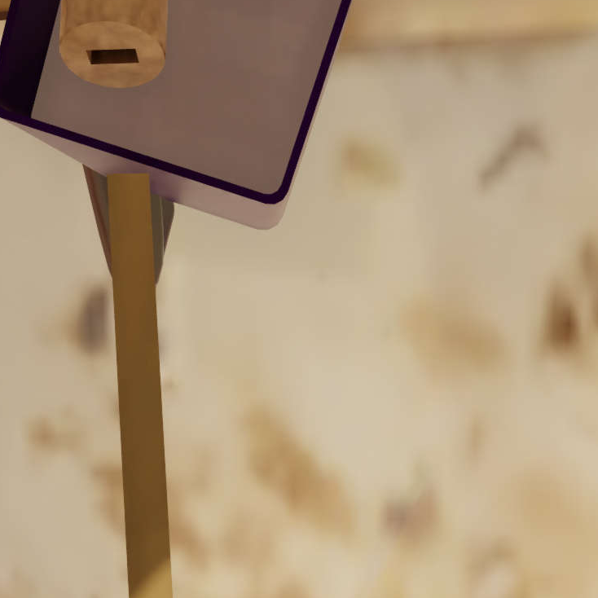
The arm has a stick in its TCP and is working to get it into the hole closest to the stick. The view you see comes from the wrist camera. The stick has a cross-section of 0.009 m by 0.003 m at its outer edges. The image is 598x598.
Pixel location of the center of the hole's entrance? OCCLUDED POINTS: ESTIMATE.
(112, 56)
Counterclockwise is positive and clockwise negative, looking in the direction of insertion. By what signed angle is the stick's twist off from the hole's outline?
-10°
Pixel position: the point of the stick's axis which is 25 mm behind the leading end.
(134, 289)
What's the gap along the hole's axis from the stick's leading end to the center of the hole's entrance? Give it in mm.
26 mm
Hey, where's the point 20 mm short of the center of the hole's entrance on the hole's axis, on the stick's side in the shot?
(108, 144)
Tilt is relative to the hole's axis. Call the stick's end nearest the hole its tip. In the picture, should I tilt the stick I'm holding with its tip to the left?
No
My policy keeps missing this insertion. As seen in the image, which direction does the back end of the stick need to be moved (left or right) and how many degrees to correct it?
Left, 5 degrees
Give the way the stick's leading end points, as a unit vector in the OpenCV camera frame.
[-0.06, -0.99, 0.08]
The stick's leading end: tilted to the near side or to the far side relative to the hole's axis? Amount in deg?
1° to the near side
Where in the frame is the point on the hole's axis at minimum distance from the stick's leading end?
(107, 170)
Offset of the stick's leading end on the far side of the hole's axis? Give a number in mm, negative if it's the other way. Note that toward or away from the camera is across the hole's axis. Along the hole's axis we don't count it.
2
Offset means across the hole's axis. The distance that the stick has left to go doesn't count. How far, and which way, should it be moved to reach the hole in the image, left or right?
4 mm left
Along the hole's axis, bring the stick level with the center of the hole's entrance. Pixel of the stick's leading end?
(132, 64)
